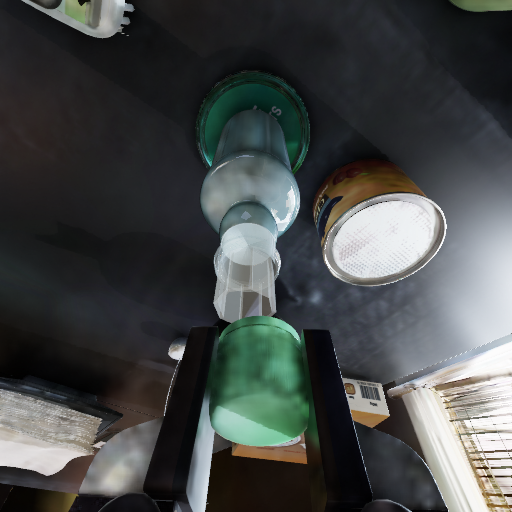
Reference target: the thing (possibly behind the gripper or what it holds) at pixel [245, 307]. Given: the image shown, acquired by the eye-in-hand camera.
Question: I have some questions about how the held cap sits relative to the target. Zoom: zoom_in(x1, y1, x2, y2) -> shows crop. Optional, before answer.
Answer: zoom_in(130, 220, 390, 480)
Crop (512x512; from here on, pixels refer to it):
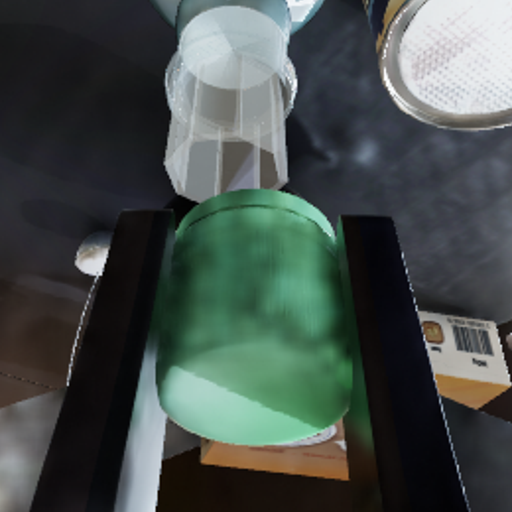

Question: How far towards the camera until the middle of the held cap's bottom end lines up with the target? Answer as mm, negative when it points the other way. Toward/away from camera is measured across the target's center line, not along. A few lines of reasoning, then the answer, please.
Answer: Leading end at (255, 247), target at (226, 173)
Gap along the axis ≈ 10.9 mm
Pushed straight on, it lands at (254, 190)
Its miss has a component of 16.5 px farther from the camera
Scale that way ≈ 3.79 px/mm
Offset = 16.5 / 3.79 = 4.4 mm
Answer: 4.4

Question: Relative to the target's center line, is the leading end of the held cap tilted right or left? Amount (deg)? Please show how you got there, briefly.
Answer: Leading end at (255, 247)
20 mm back along its center line: (254, 375)
If it were straight, that would be at (255, 388)
The difference has a component of 1.8 px left
At about 8.01 px/mm, that's 1.8 / 8.01 = 0.2 mm
Its rear end leans asin(0.2 / 20) = 1° that way, so its leading end points right
Answer: 1 deg right

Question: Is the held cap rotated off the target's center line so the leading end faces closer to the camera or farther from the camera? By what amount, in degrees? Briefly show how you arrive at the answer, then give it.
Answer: Leading end at (255, 247)
20 mm back along its center line: (254, 375)
If it were straight, that would be at (255, 388)
The difference has a component of 10.3 px closer to the camera
At about 3.19 px/mm, that's 10.3 / 3.19 = 3.2 mm
Its rear end leans asin(3.2 / 20) = 9° that way, so its leading end points farther from the camera
Answer: 9 deg farther
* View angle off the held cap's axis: 49 deg
